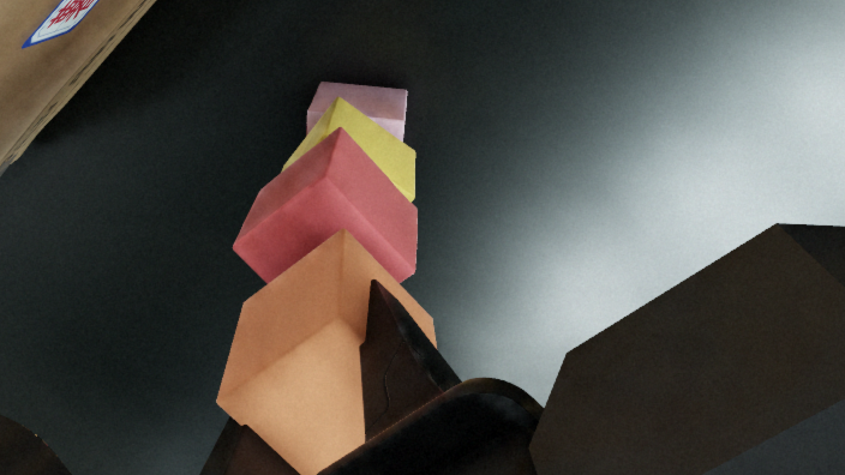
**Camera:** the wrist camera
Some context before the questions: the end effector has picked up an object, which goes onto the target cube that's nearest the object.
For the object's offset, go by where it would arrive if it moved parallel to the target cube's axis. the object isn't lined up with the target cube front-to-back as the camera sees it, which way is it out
back, away from the camera
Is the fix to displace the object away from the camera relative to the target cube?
No
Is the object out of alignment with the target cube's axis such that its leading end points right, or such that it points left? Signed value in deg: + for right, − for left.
-4
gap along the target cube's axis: 0.0090 m
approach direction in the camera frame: [0.14, -0.32, 0.94]
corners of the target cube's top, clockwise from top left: (228, 248), (324, 174), (418, 273), (320, 339)
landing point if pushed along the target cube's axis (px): (341, 289)
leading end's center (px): (337, 309)
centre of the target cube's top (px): (322, 260)
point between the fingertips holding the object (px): (328, 334)
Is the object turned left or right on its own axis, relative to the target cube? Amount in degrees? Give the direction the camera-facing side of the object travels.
right, 1 degree
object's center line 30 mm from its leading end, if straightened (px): (321, 395)
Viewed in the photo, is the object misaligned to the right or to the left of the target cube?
Right
